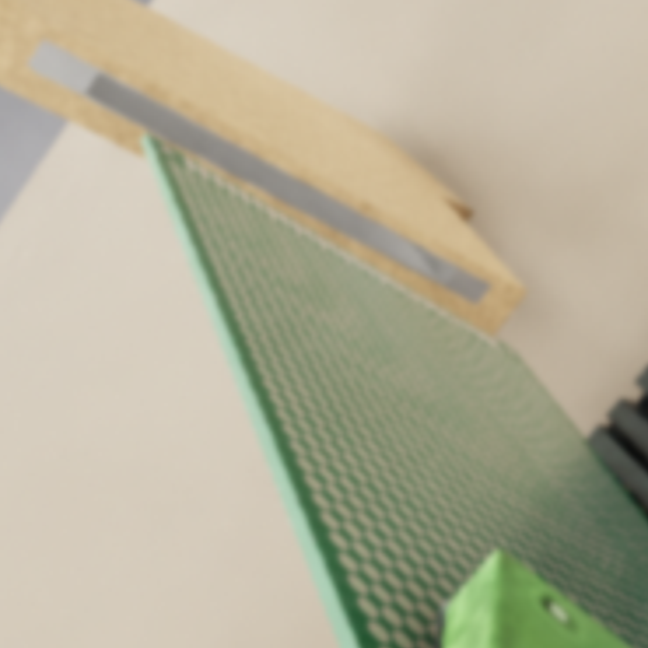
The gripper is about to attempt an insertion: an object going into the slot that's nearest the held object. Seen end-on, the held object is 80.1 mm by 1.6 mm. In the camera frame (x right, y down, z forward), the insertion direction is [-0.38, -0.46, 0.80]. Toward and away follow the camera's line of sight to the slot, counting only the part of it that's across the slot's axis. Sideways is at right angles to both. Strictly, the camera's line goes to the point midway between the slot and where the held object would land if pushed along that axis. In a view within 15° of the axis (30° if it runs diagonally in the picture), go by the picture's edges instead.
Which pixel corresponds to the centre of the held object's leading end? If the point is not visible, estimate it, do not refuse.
(347, 256)
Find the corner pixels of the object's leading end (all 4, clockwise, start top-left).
(146, 131), (513, 349), (508, 355), (140, 140)
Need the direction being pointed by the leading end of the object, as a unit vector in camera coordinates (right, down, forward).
[-0.34, -0.42, 0.84]
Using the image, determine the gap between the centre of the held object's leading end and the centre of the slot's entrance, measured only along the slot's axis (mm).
23.1
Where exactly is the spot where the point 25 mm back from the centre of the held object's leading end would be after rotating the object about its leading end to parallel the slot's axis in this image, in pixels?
(406, 341)
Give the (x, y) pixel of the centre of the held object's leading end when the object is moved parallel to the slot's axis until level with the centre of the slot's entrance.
(303, 192)
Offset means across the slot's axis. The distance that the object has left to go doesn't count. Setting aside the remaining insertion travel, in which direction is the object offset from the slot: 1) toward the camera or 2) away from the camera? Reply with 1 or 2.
2
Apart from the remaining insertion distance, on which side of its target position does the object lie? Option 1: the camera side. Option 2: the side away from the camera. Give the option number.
2
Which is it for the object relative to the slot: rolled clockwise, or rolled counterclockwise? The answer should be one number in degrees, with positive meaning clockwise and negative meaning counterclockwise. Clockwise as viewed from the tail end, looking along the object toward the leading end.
+1.7
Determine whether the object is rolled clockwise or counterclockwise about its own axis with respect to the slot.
clockwise
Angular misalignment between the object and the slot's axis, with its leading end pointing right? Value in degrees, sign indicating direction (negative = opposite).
+1.0
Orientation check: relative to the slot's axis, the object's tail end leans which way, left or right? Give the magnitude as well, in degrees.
1.0° left
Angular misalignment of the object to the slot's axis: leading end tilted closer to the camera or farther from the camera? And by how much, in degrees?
3.7° farther
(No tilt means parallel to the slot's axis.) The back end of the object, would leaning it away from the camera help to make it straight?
Yes
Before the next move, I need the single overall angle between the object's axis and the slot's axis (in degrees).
3.9
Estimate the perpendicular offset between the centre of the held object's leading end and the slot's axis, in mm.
2.2
